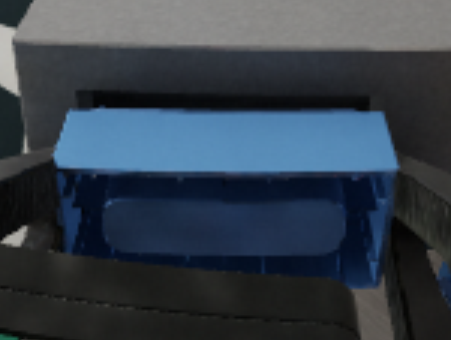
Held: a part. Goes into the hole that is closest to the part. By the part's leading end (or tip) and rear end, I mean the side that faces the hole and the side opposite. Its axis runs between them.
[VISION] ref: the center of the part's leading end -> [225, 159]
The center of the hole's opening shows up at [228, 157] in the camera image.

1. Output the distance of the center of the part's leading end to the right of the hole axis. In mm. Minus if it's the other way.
-1
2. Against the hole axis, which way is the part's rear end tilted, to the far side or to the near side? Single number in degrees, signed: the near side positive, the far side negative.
+1
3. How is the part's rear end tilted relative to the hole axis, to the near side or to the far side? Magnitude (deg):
1 deg to the near side
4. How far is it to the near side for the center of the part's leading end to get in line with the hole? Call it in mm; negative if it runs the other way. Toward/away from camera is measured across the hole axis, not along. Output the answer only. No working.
-2
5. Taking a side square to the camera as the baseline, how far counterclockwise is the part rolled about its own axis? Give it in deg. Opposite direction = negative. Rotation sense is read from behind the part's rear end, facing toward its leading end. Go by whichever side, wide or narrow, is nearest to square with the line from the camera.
+1
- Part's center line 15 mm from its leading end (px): [224, 204]
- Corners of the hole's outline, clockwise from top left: [75, 89], [384, 95], [367, 213], [88, 206]
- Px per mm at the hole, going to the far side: 3.5
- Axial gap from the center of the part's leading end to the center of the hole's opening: 4 mm
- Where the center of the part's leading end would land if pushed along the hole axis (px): [226, 149]
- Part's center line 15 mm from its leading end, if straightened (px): [223, 204]
